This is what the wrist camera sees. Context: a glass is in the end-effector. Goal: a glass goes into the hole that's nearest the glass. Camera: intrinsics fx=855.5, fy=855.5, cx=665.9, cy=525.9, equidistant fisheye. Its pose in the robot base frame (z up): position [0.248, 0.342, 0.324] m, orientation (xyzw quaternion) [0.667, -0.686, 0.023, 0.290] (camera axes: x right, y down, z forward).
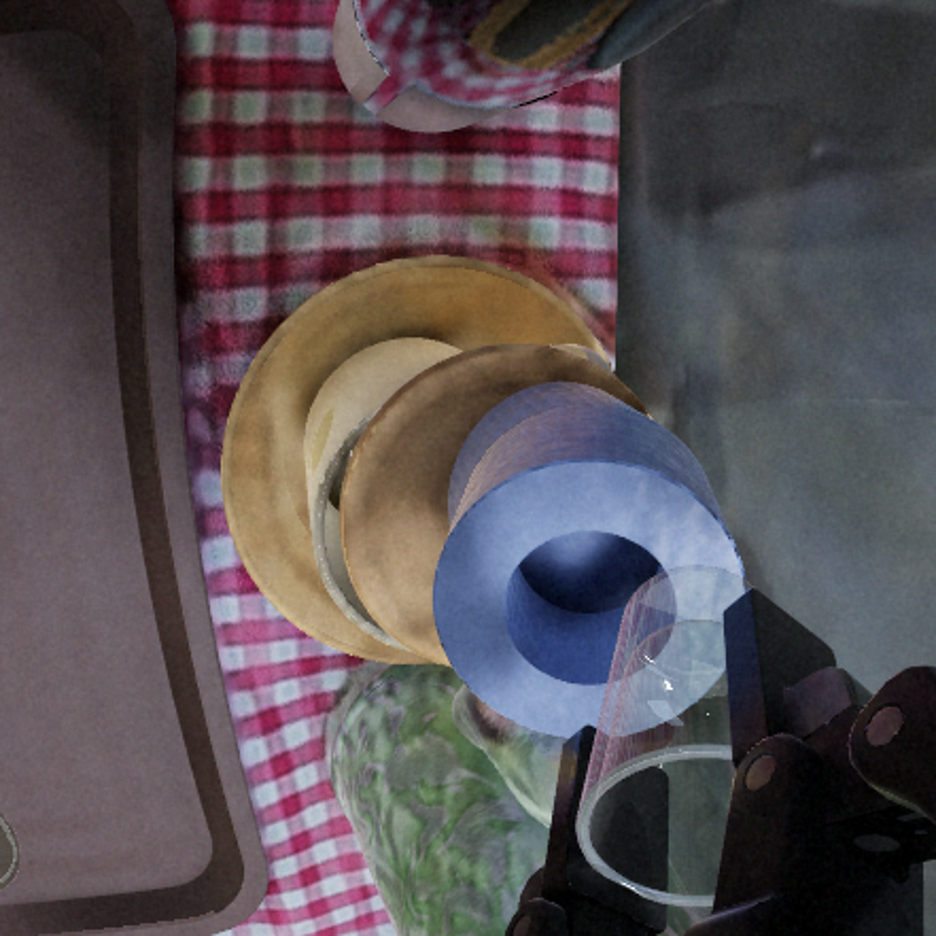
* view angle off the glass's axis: 36 degrees
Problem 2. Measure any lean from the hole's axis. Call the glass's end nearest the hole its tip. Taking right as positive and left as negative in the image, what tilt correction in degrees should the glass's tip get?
-7°
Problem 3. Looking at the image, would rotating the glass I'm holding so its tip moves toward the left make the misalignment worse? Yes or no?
No
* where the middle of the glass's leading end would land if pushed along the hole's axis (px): (693, 611)
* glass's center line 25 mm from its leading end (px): (698, 704)
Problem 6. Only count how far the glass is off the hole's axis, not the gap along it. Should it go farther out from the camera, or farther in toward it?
Farther in toward the camera, 3.3 mm.
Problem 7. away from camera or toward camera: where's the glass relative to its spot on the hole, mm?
away from camera, 3.3 mm
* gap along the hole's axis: 5.2 mm
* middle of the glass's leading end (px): (696, 623)
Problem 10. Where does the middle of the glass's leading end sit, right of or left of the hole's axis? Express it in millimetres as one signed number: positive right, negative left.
21.4
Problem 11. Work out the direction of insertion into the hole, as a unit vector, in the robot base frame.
[0.00, -0.35, -0.94]
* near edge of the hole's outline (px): (577, 531)
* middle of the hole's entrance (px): (590, 611)
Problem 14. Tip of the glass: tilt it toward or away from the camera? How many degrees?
Away, 7°
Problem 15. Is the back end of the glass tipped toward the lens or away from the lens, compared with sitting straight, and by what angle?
Away from the lens, 7°
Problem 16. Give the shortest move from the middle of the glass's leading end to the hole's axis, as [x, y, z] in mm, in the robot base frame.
[-0.3, 20.3, -7.5]
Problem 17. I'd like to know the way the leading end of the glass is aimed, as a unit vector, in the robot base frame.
[0.14, -0.43, -0.89]
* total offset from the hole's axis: 21.6 mm
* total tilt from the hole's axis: 10 degrees
